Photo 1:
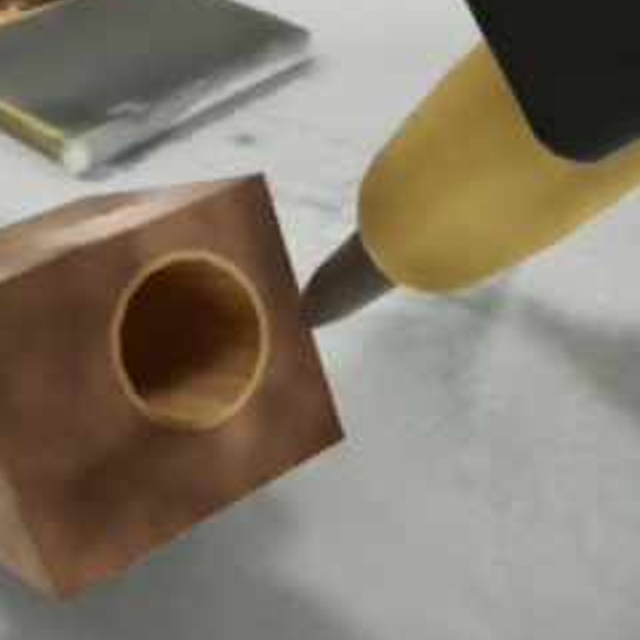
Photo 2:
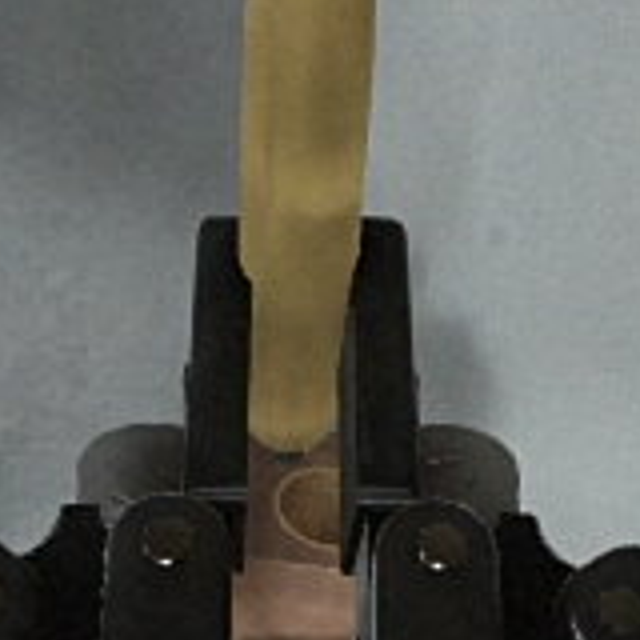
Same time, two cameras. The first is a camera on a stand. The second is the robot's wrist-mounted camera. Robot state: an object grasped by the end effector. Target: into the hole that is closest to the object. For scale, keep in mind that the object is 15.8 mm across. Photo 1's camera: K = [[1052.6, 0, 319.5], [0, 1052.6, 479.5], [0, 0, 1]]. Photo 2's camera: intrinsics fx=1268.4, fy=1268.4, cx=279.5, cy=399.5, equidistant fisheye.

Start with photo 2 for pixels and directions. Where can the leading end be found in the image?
[287, 460]

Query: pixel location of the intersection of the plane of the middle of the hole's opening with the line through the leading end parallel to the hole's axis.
[277, 501]

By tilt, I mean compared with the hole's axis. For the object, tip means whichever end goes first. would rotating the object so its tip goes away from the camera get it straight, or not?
no

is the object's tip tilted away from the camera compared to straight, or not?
yes

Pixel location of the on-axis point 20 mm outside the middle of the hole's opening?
[354, 419]

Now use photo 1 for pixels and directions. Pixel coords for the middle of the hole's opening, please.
[193, 341]

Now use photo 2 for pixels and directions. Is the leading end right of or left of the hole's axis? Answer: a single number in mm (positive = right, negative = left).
-9

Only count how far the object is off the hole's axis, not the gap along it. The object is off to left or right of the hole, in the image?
Left

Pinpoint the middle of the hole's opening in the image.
[330, 507]

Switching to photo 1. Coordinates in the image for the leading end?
[308, 312]

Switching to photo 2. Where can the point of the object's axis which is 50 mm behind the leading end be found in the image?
[294, 309]

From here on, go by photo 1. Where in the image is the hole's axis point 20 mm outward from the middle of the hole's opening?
[300, 353]

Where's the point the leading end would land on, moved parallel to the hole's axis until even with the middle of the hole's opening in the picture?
[258, 309]

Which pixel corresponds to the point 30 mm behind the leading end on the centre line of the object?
[497, 163]

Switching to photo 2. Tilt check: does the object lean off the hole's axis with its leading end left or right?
right
